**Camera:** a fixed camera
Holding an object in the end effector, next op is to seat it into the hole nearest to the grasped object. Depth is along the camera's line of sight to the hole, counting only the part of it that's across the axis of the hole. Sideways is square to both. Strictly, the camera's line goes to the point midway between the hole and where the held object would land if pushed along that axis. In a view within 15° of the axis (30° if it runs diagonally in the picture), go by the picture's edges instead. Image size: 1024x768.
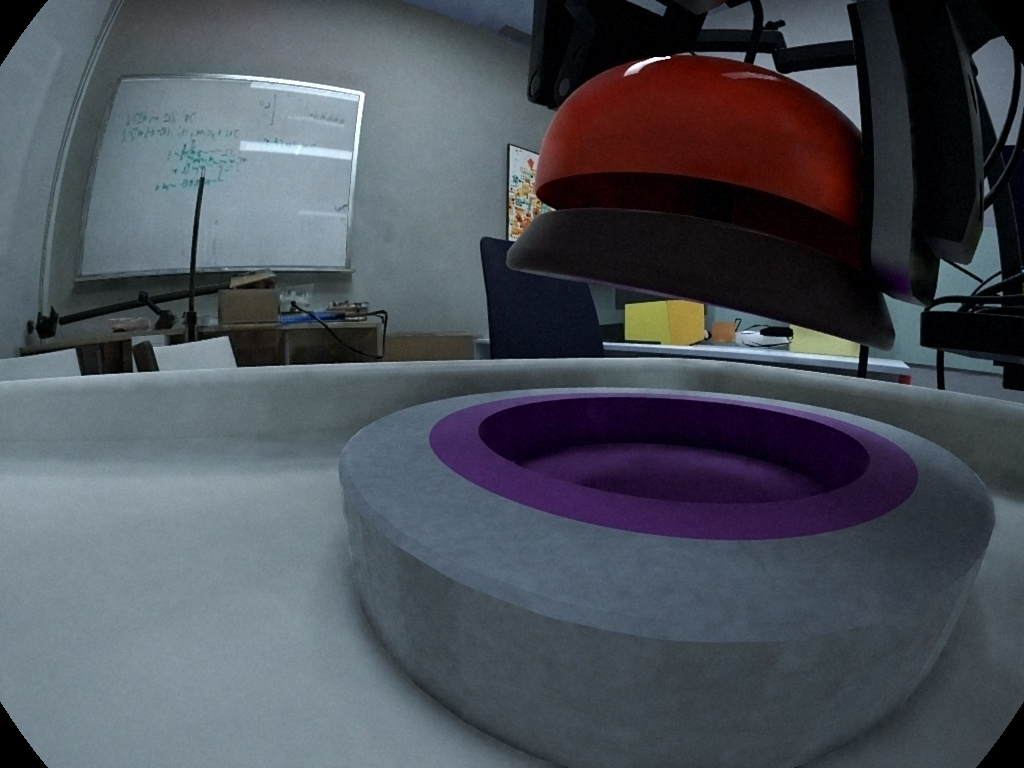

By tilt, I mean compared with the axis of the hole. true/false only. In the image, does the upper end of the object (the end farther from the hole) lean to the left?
false
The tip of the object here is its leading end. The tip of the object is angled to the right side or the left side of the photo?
It is angled to the left side.
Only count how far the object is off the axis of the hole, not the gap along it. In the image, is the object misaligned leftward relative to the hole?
No
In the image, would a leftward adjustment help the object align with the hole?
Yes
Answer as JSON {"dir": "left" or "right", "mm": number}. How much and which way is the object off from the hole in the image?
{"dir": "right", "mm": 3.4}
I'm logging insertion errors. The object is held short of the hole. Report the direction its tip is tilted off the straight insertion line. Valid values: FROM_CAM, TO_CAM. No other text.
FROM_CAM
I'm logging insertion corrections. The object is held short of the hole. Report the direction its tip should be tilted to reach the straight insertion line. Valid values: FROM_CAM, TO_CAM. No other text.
TO_CAM
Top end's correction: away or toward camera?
away
